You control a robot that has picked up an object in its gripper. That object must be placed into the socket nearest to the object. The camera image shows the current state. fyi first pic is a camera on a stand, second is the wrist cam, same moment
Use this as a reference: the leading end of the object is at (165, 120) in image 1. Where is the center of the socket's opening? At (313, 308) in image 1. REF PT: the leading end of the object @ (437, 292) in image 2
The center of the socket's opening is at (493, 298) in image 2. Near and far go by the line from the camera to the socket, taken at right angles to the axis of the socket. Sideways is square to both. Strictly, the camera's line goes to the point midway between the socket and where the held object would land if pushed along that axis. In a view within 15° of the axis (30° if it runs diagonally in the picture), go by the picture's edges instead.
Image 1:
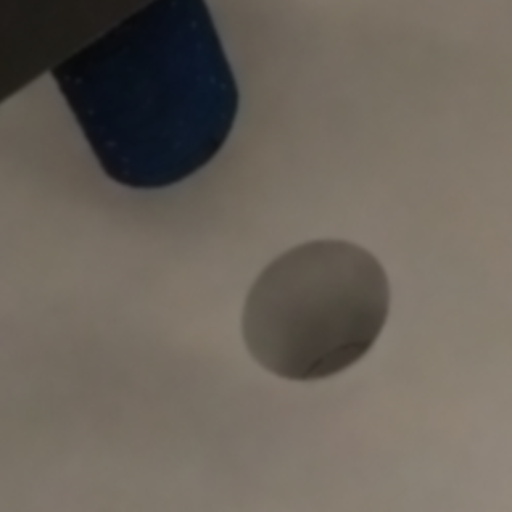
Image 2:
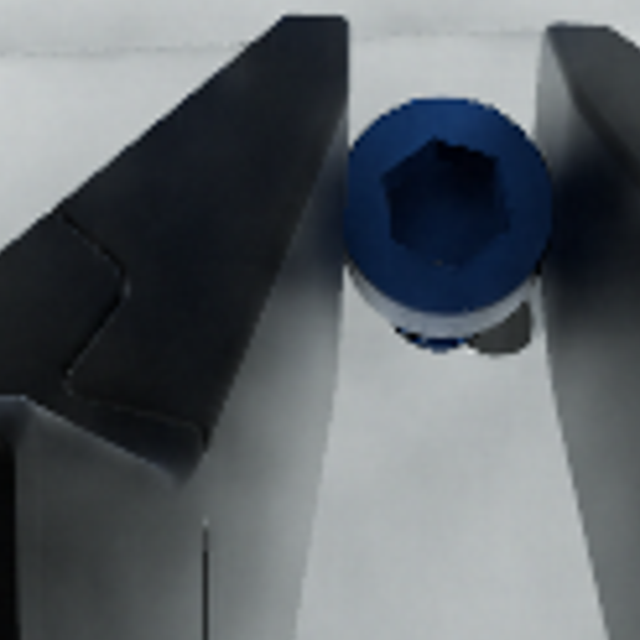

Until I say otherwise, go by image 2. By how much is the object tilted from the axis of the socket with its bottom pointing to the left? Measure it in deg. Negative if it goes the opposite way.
-1

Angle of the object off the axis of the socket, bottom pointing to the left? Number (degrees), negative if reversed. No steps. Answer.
-1

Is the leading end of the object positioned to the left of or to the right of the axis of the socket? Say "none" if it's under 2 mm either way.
left

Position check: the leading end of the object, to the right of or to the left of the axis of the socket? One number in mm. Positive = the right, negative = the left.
-5.3

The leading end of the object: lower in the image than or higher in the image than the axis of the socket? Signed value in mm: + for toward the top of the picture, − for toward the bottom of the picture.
-2.0

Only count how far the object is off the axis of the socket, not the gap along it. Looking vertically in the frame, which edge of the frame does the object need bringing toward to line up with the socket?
The top edge

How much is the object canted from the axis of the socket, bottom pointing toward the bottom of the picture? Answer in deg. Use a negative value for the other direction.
+2

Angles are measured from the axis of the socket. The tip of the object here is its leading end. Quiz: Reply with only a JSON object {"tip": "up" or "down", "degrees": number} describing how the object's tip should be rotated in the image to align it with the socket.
{"tip": "up", "degrees": 2}

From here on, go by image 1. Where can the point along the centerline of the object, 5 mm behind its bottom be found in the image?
(138, 59)

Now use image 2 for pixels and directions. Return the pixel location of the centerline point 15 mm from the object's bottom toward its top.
(440, 249)

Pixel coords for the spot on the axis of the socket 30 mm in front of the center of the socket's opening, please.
(526, 228)

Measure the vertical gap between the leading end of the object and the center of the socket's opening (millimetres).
16.2

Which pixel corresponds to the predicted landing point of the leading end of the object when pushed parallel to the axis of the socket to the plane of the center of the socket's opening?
(428, 324)

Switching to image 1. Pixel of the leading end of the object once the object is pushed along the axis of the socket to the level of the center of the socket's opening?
(242, 270)

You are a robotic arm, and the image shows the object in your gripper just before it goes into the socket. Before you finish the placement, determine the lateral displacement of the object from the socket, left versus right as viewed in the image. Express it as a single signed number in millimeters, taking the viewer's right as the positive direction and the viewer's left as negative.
-2.8 mm

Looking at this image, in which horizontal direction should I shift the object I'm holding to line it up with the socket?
To the right.

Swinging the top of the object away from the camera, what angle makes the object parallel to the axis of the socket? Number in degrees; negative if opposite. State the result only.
-2
